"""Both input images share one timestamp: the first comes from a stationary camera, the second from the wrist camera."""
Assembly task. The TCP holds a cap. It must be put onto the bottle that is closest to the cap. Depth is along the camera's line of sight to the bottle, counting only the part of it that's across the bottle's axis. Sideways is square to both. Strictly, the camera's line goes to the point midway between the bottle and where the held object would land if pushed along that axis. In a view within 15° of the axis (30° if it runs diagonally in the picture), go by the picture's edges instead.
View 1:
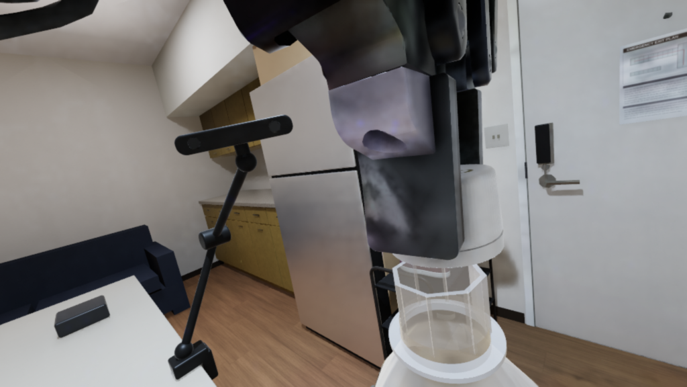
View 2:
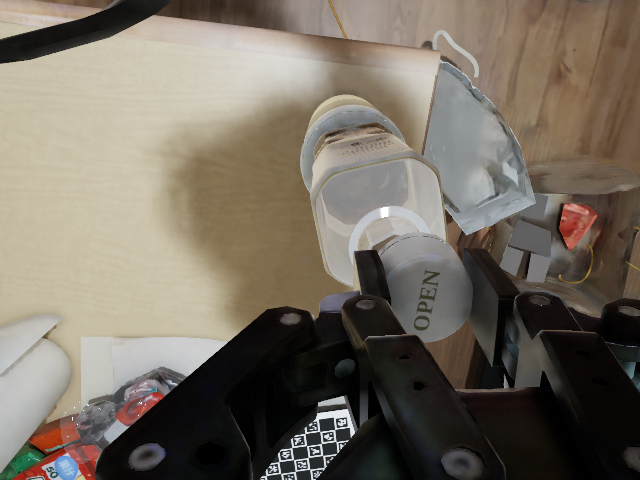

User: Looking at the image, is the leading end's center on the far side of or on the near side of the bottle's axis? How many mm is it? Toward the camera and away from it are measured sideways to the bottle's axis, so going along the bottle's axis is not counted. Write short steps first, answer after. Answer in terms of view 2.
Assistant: View 2: leading end at (415, 275), bottle at (397, 264)
View 1: leading end at (443, 243), bottle at (435, 271)
Let g be the gap along the axis, d the offset away from view 2's camera, and s the offset to the right in view 2
s ≈ 4.1 mm
In view 2 it looks 5.6 mm out along the axis: 0.38 g + 0.93 d - 0.03 s = 5.6
In view 1 it looks 7.8 mm out along the axis: 0.88 g + 0.04 d + 0.47 s = 7.8
Solving: g = 6.5 mm, d = 3.5 mm
Final answer: far side, 3.5 mm
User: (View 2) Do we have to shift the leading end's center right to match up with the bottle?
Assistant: no
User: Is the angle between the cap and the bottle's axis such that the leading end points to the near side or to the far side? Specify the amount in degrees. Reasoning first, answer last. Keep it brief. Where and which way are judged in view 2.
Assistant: Leading end at (415, 275)
20 mm back along its center line: (426, 298)
If it were straight, that would be at (426, 299)
The difference has a component of 0.6 px to the near side
At about 2.94 px/mm, that's 0.6 / 2.94 = 0.2 mm
Its back end leans asin(0.2 / 20) = 1° that way, so its leading end points to the far side
Final answer: far side, 1 degree
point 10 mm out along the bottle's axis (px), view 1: (431, 238)
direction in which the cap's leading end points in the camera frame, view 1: [0.19, 0.97, 0.17]
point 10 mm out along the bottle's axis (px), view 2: (402, 275)
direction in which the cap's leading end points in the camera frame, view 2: [0.01, -0.30, 0.95]
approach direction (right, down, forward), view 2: [0.00, -0.31, 0.95]
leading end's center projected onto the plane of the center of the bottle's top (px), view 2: (412, 268)
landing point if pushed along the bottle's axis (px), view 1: (445, 263)
